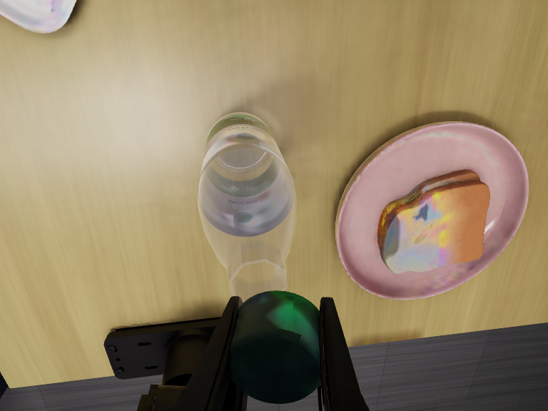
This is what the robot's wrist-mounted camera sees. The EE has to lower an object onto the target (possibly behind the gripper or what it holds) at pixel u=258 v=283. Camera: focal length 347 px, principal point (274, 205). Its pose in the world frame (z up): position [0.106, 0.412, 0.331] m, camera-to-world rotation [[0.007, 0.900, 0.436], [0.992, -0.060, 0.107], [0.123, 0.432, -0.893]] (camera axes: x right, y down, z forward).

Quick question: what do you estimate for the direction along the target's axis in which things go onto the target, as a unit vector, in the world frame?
[0.00, 0.00, -1.00]

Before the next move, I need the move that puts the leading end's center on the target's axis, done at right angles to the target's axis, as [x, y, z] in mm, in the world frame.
[0.3, -5.1, 0.0]

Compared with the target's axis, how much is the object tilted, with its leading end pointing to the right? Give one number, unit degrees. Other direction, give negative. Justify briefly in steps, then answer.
Leading end at (278, 328)
10 mm back along its center line: (277, 350)
If it were straight, that would be at (283, 351)
The difference has a component of 5.9 px to the left
At about 3.1 px/mm, that's 5.9 / 3.1 = 1.9 mm
Its back end leans asin(1.9 / 10) = 11° that way, so its leading end points to the right
Final answer: +11

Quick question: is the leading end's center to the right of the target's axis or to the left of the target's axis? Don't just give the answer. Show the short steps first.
Leading end at (278, 328), target at (258, 283)
Gap along the axis ≈ 25.5 mm
Pushed straight on, it lands at (270, 282)
Its miss has a component of 12.4 px to the right
Scale that way ≈ 2.42 px/mm
Offset = 12.4 / 2.42 = 5.1 mm
Final answer: Right

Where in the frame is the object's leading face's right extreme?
(325, 326)

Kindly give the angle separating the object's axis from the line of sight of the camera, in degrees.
43

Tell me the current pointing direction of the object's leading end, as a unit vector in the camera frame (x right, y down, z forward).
[0.07, -0.39, 0.92]

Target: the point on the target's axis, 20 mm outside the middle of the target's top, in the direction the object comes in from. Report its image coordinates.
(262, 318)
